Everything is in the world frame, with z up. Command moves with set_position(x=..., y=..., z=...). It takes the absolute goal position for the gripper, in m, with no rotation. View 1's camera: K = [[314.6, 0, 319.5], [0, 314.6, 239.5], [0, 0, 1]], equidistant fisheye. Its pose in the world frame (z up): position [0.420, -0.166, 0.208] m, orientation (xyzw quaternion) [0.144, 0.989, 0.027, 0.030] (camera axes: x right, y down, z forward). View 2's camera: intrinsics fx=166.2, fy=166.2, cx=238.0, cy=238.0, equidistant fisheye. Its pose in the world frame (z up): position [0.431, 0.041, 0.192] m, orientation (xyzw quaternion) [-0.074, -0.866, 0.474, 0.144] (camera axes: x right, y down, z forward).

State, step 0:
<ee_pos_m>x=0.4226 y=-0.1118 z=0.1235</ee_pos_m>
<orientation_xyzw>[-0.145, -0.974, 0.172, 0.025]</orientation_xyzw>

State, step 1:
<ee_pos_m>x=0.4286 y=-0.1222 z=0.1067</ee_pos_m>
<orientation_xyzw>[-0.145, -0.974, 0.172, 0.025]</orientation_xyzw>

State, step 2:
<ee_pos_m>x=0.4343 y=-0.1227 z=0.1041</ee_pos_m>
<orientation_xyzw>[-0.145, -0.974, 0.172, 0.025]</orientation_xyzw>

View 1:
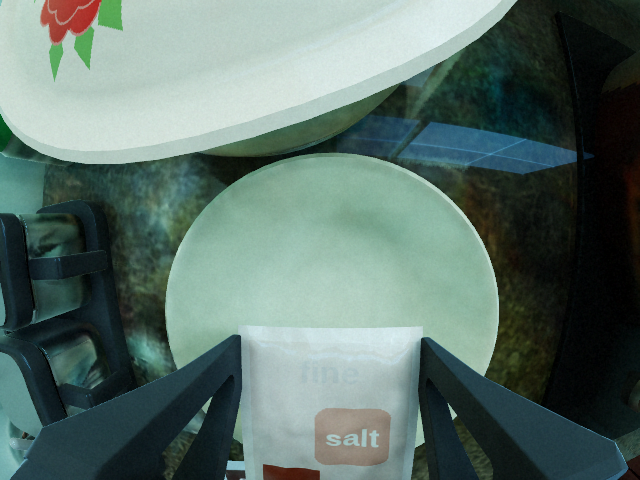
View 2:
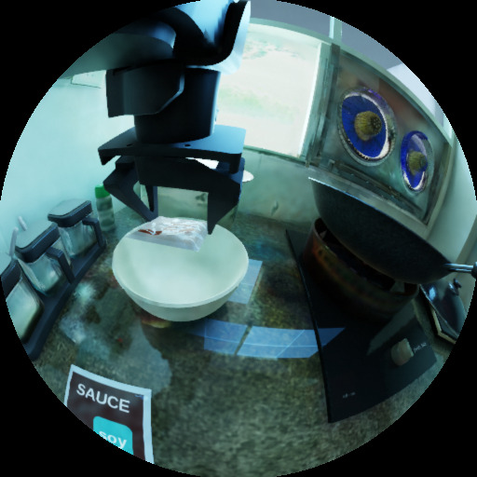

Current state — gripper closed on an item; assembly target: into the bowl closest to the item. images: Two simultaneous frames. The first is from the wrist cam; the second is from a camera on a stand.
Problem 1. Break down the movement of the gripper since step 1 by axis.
x=0.0057 y=-0.0005 z=-0.0026
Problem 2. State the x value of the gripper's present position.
0.4343
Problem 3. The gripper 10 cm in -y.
set_position(x=0.4343, y=-0.2227, z=0.1041)
